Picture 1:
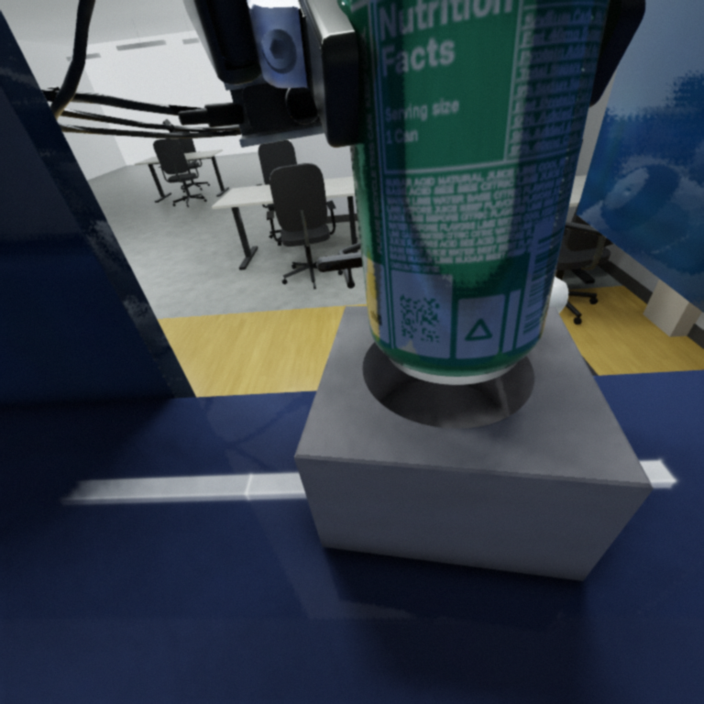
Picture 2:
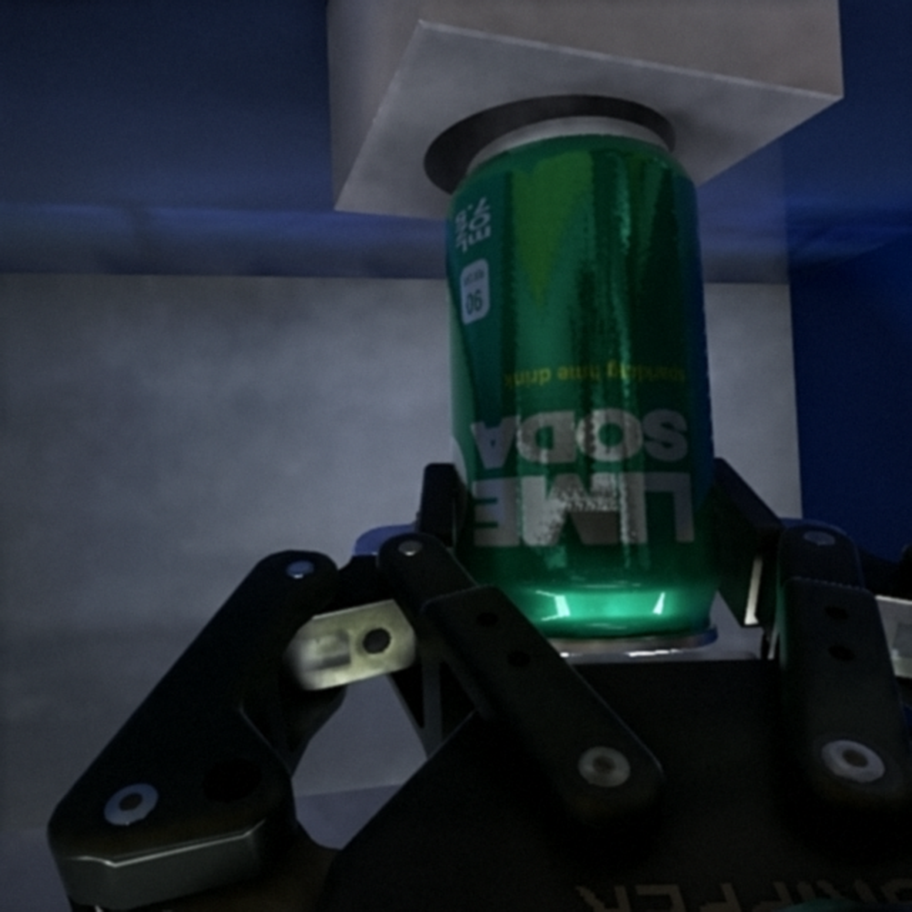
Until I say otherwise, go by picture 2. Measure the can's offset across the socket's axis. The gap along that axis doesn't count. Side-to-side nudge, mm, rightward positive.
-4.3 mm

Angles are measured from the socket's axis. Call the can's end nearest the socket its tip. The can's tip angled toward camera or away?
away

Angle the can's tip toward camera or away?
toward

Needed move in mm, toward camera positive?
-3.5 mm
